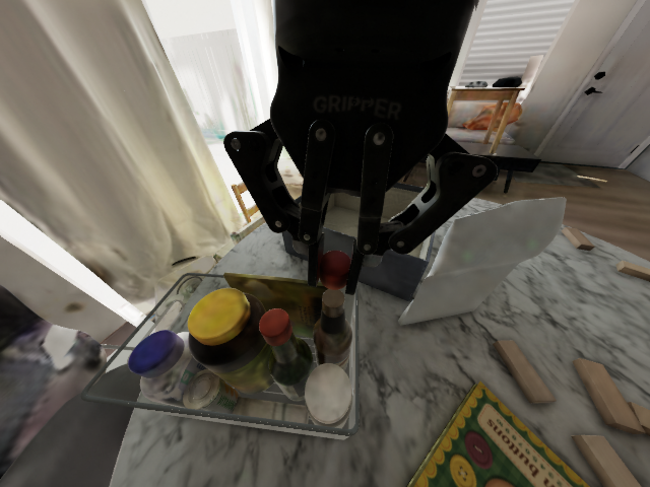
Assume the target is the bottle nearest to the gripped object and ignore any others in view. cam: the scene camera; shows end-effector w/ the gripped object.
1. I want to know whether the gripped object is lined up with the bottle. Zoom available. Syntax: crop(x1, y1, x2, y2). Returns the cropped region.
crop(300, 220, 410, 330)
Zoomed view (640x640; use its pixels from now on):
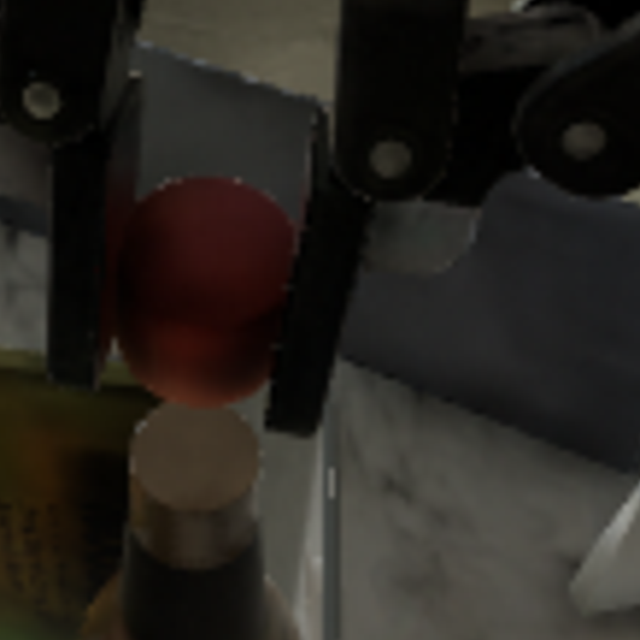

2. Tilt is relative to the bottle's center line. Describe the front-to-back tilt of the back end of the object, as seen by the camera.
Leaning toward the camera

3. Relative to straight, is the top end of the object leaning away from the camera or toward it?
It leans 7 degrees toward the camera.

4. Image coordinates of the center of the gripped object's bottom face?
[201, 327]

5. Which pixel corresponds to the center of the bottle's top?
[195, 452]

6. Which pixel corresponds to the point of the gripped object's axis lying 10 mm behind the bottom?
[206, 288]

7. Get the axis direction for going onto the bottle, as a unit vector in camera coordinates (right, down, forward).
[0.02, 0.75, 0.66]

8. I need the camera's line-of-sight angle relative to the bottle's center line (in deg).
32

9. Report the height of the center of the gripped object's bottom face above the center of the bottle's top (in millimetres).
31.8

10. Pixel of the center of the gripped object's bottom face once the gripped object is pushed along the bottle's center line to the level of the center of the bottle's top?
[199, 452]
